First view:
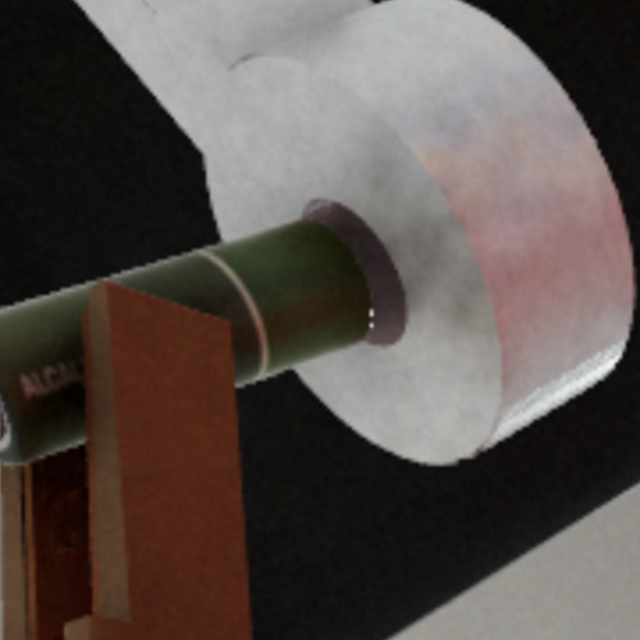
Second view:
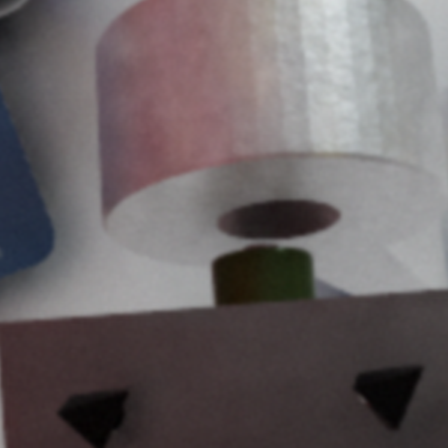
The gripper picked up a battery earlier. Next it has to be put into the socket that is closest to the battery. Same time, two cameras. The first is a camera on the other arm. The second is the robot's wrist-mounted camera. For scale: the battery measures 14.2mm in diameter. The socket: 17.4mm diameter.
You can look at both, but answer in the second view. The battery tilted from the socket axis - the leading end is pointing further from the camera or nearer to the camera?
Nearer

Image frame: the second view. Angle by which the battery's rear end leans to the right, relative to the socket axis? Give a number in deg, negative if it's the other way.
0
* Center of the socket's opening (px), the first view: (352, 274)
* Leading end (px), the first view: (343, 278)
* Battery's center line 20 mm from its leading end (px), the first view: (208, 322)
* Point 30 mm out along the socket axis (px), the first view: (164, 367)
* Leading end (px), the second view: (260, 246)
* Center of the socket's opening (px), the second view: (278, 220)
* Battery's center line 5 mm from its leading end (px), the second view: (263, 282)
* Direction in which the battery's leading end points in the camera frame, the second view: [-0.09, -0.98, 0.15]
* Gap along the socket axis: 3.5 mm
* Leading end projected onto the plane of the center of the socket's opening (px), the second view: (259, 222)
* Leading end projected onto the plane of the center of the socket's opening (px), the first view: (364, 268)

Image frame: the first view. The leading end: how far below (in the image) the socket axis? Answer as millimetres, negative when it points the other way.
-0.1
